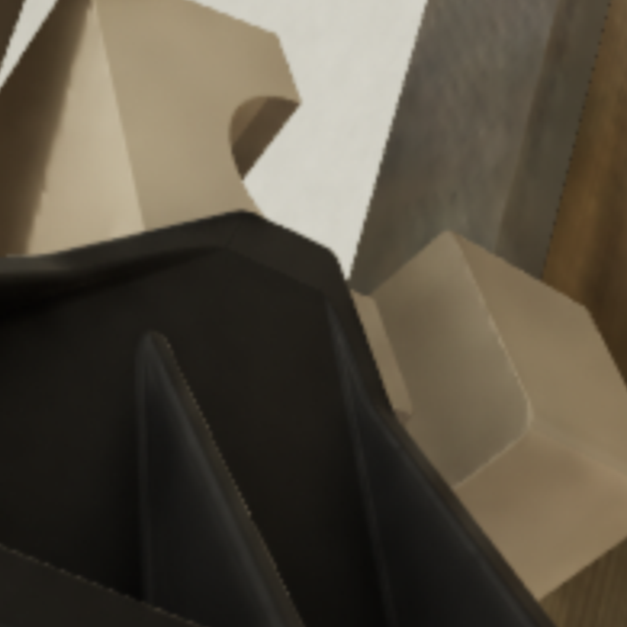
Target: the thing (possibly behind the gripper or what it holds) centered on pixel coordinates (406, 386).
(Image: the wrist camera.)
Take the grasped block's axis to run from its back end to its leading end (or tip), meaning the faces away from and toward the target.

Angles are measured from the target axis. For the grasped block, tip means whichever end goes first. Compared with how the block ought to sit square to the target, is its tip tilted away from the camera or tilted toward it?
Toward it
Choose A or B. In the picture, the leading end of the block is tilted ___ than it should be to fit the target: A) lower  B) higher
B
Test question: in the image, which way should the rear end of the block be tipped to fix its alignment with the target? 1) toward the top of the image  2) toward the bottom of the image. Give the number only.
1
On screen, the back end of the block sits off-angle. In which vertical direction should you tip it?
Up
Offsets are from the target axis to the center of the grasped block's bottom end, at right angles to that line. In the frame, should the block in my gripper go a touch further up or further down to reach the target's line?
down
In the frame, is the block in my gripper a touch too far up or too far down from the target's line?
up
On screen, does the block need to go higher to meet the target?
No
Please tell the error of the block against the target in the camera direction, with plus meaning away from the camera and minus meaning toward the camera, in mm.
+4 mm
